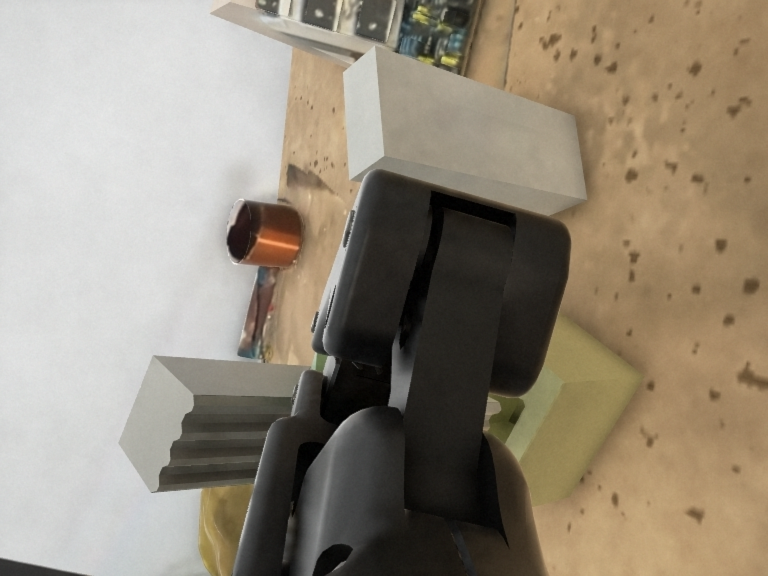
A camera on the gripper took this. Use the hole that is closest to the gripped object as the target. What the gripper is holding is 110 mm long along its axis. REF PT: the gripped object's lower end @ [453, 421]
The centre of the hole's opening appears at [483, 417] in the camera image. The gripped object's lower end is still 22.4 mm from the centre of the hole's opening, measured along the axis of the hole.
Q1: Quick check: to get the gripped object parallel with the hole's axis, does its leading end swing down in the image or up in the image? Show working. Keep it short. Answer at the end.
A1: Leading end at [453, 421]
50 mm back along its center line: [347, 422]
If it were straight, that would be at [336, 435]
The difference has a component of 11.8 px up in the image
At about 3.3 px/mm, that's 11.8 / 3.3 = 3.6 mm
Its tail end leans asin(3.6 / 50) = 4° that way, so its leading end points down in the image
So: up
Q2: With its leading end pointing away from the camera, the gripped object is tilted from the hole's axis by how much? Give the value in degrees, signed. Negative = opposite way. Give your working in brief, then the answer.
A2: Leading end at [453, 421]
50 mm back along its center line: [347, 422]
If it were straight, that would be at [336, 435]
The difference has a component of 11.2 px closer to the camera
At about 1.68 px/mm, that's 11.2 / 1.68 = 6.7 mm
Its tail end leans asin(6.7 / 50) = 8° that way, so its leading end points farther from the camera
So: 8
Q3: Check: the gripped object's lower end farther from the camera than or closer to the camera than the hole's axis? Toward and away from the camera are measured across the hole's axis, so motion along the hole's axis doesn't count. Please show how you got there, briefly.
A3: Leading end at [453, 421], hole at [483, 417]
Gap along the axis ≈ 22.4 mm
Pushed straight in, it lands at [496, 415]
Its miss has a component of 13.5 px closer to the camera
Scale that way ≈ 1.84 px/mm
Offset = 13.5 / 1.84 = 7.3 mm
So: closer
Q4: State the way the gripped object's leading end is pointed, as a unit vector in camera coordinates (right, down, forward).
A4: [0.73, 0.15, 0.66]
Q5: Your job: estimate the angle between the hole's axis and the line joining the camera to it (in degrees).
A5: 45 degrees
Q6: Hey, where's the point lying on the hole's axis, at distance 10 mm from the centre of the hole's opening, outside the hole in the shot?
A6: [464, 419]
